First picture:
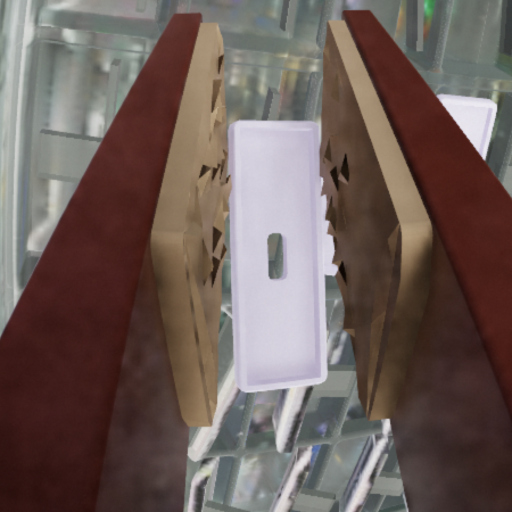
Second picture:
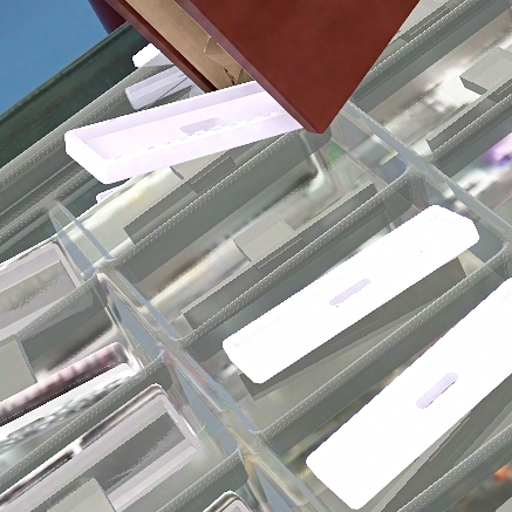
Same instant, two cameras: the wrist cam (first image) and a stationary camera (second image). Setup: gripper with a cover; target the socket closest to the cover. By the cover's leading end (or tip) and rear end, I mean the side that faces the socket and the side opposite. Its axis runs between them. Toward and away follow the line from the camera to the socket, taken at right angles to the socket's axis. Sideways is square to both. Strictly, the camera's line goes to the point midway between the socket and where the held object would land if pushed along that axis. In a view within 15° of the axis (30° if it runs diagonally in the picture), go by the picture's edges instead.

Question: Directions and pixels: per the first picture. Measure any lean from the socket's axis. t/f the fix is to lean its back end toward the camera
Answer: false
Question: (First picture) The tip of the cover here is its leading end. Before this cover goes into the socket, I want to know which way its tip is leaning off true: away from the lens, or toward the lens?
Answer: Away from the lens
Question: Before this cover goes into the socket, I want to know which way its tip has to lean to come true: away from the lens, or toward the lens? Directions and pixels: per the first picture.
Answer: Toward the lens
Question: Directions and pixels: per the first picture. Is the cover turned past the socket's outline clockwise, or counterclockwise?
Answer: counterclockwise
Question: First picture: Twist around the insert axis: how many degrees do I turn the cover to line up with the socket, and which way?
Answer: 4°, clockwise
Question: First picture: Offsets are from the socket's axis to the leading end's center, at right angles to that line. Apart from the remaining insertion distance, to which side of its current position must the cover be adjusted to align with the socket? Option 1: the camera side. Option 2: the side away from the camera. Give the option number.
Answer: 1
